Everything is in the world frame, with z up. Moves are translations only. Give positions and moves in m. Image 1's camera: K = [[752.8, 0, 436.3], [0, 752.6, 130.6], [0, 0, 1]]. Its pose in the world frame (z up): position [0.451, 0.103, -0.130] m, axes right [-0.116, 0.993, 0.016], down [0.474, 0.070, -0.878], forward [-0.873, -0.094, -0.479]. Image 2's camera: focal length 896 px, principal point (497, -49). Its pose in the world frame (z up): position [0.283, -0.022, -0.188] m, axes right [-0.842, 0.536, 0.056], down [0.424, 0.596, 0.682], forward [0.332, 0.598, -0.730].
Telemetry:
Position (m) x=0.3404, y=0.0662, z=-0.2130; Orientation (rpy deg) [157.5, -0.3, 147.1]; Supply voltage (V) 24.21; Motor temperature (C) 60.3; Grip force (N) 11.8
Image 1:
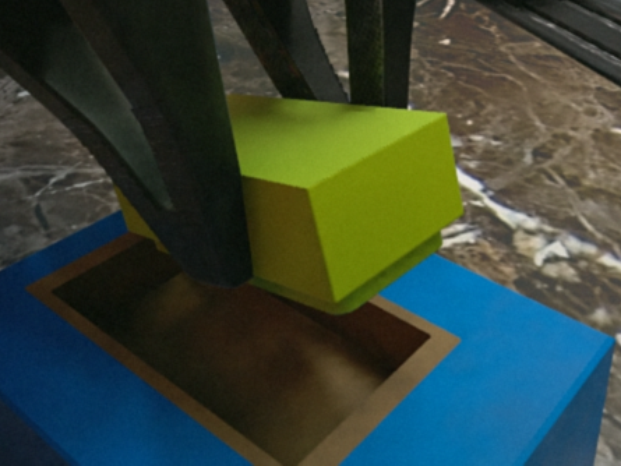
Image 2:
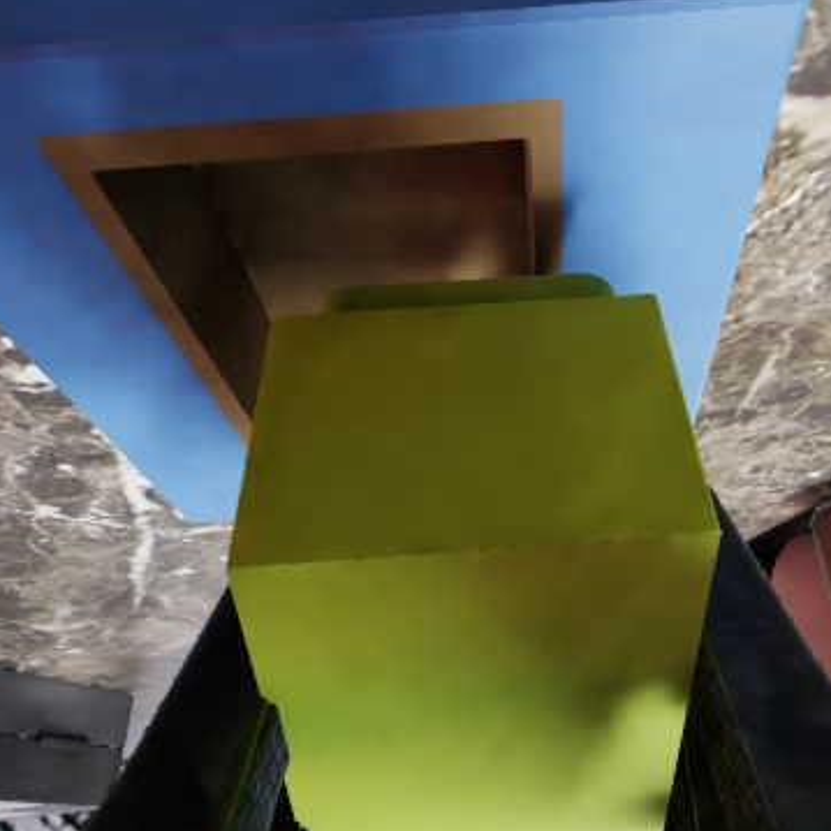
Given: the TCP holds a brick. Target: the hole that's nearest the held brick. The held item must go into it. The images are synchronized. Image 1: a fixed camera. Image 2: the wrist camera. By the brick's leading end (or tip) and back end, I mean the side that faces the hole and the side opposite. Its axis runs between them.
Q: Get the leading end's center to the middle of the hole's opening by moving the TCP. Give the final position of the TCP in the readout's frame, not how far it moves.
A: x=0.3462, y=0.0558, z=-0.2258

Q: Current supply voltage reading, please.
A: 24.21 V

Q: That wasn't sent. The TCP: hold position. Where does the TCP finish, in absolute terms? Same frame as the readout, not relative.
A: x=0.3404, y=0.0662, z=-0.2130
